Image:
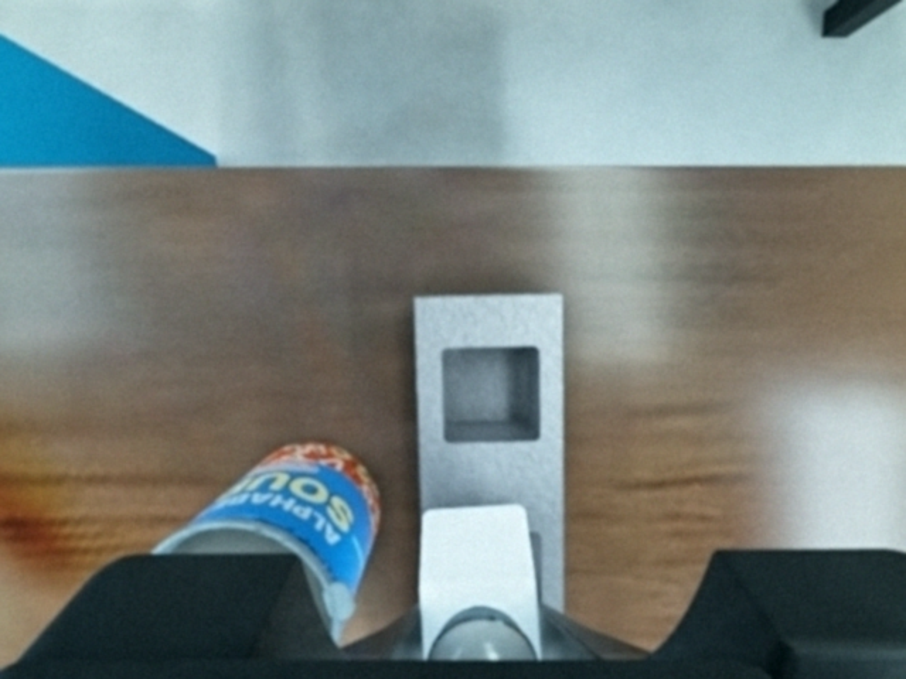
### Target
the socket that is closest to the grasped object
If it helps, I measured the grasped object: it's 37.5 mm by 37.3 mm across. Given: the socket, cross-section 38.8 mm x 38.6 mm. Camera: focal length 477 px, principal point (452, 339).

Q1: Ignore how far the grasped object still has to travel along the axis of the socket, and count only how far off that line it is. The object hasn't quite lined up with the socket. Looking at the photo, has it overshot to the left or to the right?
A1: It has overshot to the left.
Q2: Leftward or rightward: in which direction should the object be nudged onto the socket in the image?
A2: Rightward
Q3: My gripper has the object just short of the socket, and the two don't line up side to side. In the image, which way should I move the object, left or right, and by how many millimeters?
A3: Right, 6.1 mm
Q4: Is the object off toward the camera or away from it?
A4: toward
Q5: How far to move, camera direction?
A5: 18.6 mm away from the camera.
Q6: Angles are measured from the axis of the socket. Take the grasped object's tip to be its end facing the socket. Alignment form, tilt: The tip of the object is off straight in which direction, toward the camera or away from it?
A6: The tip is off straight by 7.6° away from the camera.
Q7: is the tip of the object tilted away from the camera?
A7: yes
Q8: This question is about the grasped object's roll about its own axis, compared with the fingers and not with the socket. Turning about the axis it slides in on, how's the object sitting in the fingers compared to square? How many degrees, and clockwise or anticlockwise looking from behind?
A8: 3.0 degrees anticlockwise
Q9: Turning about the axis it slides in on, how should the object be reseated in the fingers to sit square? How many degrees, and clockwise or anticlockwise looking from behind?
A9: 3.0 degrees clockwise
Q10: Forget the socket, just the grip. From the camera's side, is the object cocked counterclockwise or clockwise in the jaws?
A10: counterclockwise
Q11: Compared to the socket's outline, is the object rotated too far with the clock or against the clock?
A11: against
